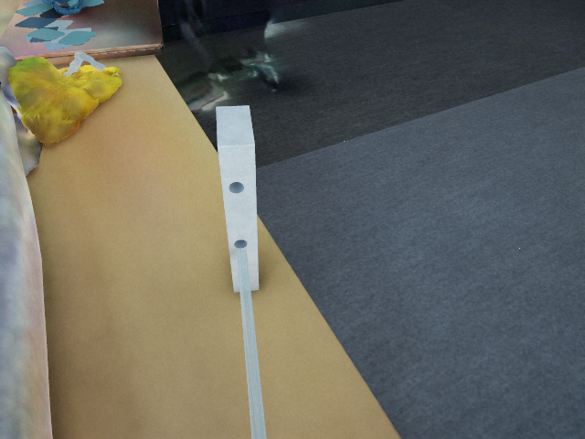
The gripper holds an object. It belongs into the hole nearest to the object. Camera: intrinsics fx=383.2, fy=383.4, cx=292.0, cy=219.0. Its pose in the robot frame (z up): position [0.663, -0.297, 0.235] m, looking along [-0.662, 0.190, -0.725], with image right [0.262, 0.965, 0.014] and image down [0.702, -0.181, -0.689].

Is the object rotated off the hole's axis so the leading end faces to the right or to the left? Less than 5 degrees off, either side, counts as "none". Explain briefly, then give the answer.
Leading end at (241, 252)
50 mm back along its center line: (248, 324)
If it were straight, that would be at (247, 325)
The difference has a component of 0.9 px to the right
At about 1.92 px/mm, that's 0.9 / 1.92 = 0.5 mm
Its rear end leans asin(0.5 / 50) = 1° that way, so its leading end points to the left
So: none
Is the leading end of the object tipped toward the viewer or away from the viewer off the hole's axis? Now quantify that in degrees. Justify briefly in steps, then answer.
If it were straight, the object would be seen about 51° from end-on
It's seen about 50° from end-on
Its rear end leans 51 - 50 = 1° toward the viewer, so its leading end points away from the viewer
So: Away, 1 degree
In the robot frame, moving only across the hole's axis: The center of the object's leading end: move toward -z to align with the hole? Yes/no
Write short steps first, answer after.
Move to the right ≈ -0.2 mm, along [0.11, 0.99, -0.03]
Move away from the viewer ≈ -3.6 mm, along [0.00, -0.03, -1.00]
z: -0.2 × -0.03 + -3.6 × -1.0 = 3.6 mm
So: No
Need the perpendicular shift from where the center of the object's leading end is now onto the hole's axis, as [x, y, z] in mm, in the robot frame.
[0.0, -0.1, 3.6]
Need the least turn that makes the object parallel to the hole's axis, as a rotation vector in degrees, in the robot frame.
[0, 1, -1]
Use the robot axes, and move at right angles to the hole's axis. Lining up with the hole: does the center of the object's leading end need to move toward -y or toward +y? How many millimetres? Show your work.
Move to the right ≈ -0.2 mm, along [0.11, 0.99, -0.03]
Move away from the viewer ≈ -3.6 mm, along [0.00, -0.03, -1.00]
y: -0.2 × 0.99 + -3.6 × -0.03 = -0.1 mm
So: -y, 0.1 mm
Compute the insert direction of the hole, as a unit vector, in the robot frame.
[-0.99, 0.11, 0.00]
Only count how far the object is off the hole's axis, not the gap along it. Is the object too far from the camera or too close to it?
Too far from the camera, by 3.6 mm.
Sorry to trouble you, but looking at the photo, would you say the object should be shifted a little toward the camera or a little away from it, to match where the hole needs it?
toward
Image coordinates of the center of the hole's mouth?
(240, 244)
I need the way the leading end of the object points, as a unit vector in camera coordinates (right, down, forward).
[-0.16, -0.70, 0.69]
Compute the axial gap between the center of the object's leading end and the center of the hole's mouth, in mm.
3.6 mm
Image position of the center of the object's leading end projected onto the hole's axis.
(241, 248)
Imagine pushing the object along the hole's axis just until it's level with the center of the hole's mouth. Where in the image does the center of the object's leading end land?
(241, 247)
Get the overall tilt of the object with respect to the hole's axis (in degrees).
1 degree
